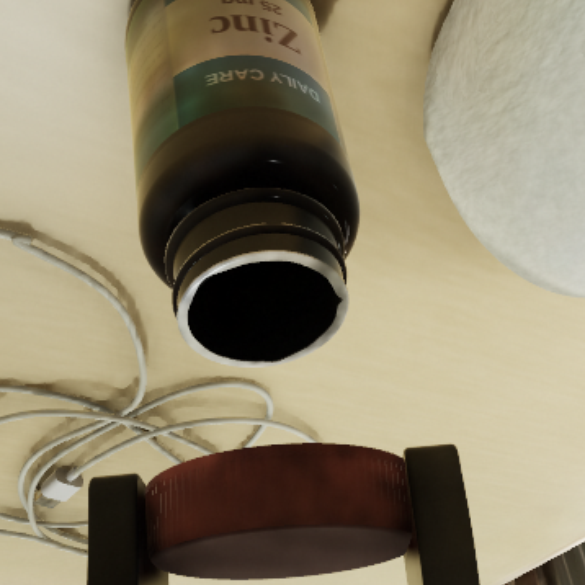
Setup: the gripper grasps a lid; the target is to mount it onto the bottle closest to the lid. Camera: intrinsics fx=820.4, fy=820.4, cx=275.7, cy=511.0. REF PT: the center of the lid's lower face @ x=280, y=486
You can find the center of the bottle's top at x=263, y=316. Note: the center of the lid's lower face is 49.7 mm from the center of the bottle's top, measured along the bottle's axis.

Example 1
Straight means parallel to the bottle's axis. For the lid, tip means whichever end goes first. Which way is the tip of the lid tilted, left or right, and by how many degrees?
Right, 4 degrees
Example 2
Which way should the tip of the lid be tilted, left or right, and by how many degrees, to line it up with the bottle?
Left, 4 degrees
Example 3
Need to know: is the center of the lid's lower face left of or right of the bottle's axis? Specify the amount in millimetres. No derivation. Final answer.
1.7 mm left
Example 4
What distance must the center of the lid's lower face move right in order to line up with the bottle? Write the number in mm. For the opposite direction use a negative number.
1.7
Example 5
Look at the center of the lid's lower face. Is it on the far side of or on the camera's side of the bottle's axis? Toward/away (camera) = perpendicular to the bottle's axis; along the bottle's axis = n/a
Camera's side
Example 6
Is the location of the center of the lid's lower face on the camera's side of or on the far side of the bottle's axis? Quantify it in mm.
20.5 mm to the camera's side
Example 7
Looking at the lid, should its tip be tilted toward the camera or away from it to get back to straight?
away
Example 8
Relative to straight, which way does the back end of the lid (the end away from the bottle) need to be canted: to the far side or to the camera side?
Camera side
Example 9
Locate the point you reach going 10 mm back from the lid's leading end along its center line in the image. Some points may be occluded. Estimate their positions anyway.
x=284, y=550
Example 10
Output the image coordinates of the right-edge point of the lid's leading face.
x=414, y=475
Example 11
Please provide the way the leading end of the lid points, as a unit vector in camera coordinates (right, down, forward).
[-0.07, -0.97, 0.24]
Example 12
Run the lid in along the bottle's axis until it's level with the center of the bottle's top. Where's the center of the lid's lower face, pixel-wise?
x=244, y=244
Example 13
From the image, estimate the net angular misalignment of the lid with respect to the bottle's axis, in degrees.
13
